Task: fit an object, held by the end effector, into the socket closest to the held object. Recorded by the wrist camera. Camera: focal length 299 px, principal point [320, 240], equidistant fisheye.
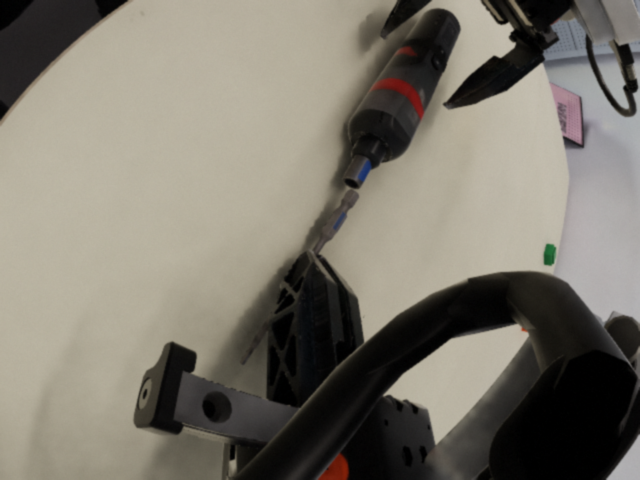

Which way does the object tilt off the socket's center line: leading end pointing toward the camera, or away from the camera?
Toward
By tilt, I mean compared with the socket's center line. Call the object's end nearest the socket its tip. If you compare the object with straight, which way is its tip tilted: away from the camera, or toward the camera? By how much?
Toward the camera, 5.7 degrees
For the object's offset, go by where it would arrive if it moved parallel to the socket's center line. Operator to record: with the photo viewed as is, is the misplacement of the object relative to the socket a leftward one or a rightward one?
Rightward
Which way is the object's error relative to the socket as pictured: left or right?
Right
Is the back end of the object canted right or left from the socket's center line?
Left
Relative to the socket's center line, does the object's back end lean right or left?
Left
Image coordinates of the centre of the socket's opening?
[351, 183]
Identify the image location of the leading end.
[354, 192]
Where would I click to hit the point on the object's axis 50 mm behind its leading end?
[297, 279]
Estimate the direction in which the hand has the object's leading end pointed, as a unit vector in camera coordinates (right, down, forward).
[0.54, -0.83, 0.14]
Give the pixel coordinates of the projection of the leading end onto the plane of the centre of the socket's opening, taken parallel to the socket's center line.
[357, 186]
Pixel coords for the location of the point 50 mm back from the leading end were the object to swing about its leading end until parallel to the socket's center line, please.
[304, 282]
